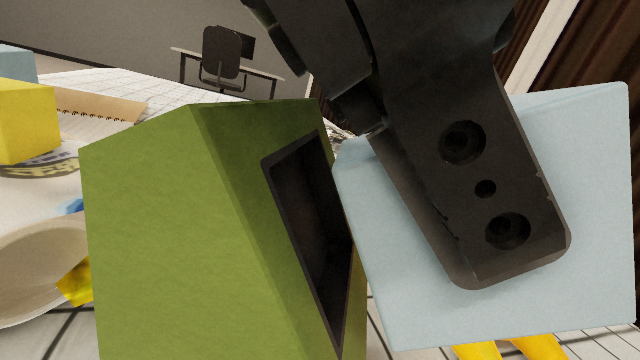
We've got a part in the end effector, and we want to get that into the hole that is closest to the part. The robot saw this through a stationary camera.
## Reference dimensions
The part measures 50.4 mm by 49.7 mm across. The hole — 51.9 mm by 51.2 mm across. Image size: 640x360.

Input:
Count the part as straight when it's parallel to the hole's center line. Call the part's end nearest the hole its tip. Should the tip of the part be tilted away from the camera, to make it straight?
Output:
Yes
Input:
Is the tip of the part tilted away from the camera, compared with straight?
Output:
No
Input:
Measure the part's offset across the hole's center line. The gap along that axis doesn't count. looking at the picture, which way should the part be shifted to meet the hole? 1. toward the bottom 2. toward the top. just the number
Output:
2
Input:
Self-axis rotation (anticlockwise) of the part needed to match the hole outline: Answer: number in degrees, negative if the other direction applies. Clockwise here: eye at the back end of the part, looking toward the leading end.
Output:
+2
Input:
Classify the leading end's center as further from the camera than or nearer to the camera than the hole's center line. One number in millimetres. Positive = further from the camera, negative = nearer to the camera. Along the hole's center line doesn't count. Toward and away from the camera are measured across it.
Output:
+1
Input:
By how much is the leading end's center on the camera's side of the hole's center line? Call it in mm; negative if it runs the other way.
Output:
-1
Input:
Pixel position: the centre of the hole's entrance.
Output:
(326,219)
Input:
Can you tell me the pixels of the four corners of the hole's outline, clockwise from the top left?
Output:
(268,169), (317,133), (352,242), (339,352)
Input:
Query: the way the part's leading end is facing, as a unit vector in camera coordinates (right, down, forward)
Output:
[-0.94, 0.27, 0.20]
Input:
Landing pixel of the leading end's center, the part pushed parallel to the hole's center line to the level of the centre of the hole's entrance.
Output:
(329,229)
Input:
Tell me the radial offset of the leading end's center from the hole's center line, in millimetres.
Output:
3
